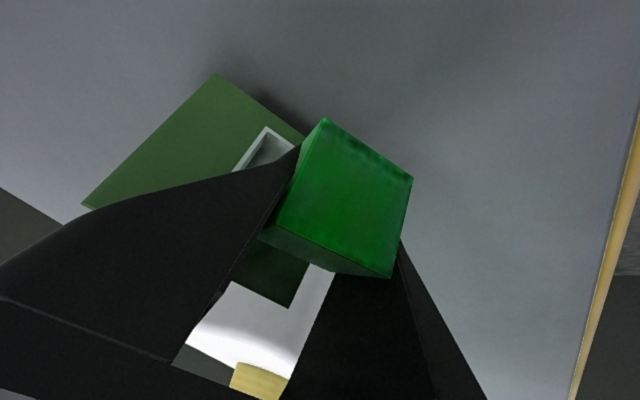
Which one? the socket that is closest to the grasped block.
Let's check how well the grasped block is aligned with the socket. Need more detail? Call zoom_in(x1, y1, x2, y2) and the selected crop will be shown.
zoom_in(130, 50, 440, 360)
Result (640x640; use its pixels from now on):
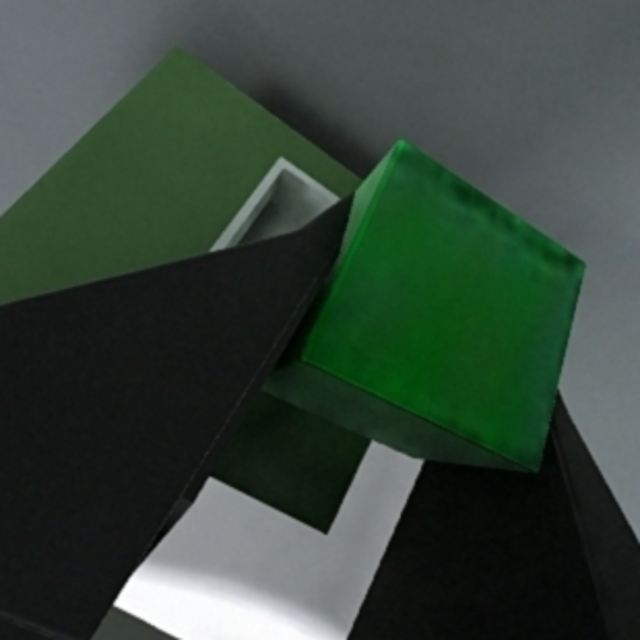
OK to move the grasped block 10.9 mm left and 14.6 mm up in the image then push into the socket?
No. Turn the grasped block 5.6° clockwise, as seen from its back end. Then make that move, and guide it straight in.
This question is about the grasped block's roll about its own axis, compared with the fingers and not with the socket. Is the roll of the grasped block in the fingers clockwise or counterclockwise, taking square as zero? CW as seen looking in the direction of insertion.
counterclockwise
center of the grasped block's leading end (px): [368, 343]
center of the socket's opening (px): [317, 279]
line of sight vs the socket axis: 23.9°
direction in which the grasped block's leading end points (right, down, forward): [-0.43, 0.21, 0.88]
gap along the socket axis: 4.2 mm
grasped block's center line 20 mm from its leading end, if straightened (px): [409, 323]
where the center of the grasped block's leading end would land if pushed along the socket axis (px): [361, 346]
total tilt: 1.4°
